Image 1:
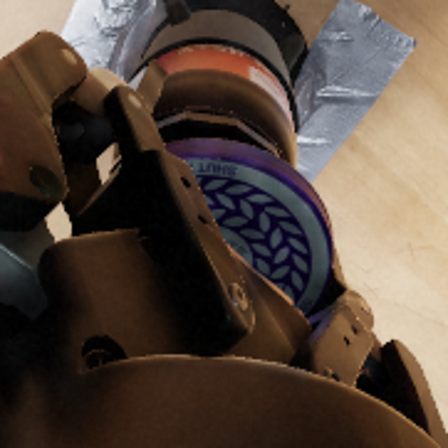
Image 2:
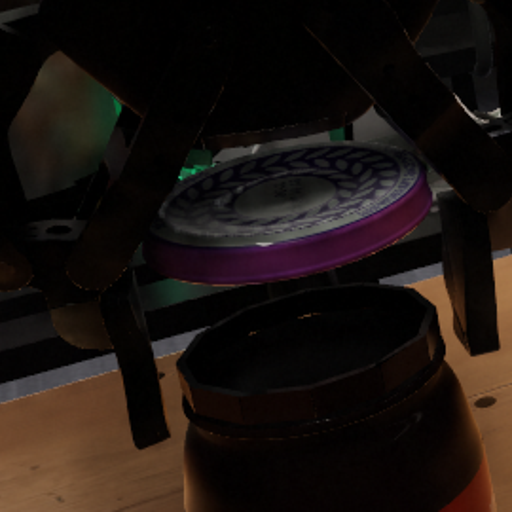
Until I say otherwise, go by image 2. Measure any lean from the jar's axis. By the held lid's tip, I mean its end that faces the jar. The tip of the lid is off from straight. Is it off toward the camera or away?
away

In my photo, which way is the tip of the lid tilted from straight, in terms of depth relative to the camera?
Away from the camera

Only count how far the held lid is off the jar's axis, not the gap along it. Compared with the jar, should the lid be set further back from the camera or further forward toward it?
Further forward

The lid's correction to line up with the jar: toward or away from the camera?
Toward

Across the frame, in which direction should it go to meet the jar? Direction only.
left
